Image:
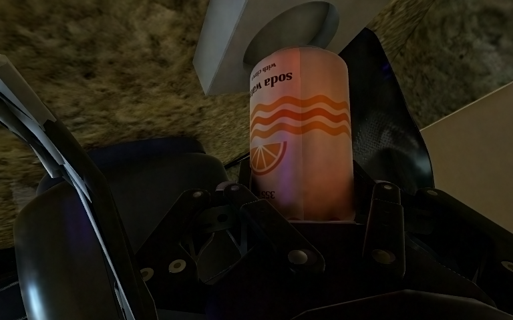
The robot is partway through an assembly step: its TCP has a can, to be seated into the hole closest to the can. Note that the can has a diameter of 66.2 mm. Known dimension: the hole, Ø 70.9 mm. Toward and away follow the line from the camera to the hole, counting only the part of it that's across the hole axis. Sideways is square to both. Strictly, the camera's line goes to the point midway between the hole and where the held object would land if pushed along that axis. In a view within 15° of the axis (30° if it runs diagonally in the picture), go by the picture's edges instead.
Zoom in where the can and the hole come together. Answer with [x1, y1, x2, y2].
[220, 0, 510, 290]
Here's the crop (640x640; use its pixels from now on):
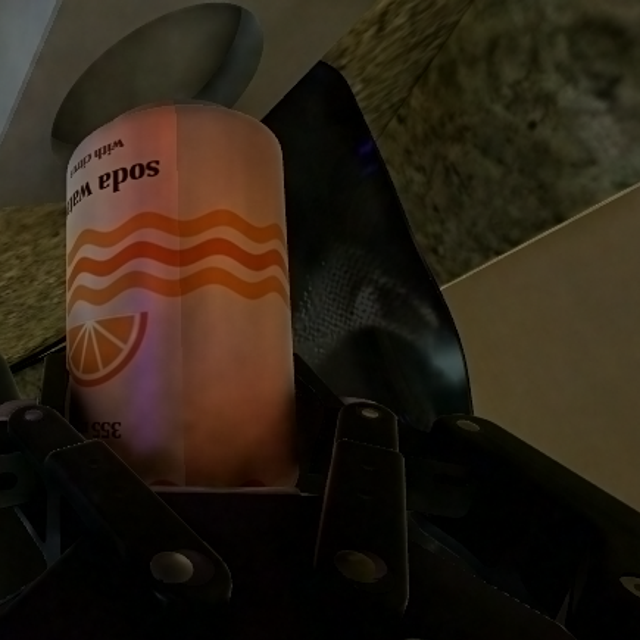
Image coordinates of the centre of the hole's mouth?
x=155, y=106
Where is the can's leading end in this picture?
x=170, y=141
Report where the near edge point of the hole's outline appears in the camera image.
x=121, y=38
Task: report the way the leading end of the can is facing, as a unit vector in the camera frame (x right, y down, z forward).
[0.00, -0.99, 0.13]
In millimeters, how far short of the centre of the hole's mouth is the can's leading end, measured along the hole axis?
10.3 mm
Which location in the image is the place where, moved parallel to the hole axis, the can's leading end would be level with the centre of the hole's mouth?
x=157, y=115
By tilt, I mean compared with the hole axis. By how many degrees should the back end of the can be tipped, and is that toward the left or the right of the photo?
22°, toward the right.
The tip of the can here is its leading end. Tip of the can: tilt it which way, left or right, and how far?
22° to the left
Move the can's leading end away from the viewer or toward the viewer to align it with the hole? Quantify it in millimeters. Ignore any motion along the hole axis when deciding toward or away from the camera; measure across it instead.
toward, 5.1 mm
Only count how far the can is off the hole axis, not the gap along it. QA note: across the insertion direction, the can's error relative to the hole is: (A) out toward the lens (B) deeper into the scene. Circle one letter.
B
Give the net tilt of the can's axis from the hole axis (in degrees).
23°
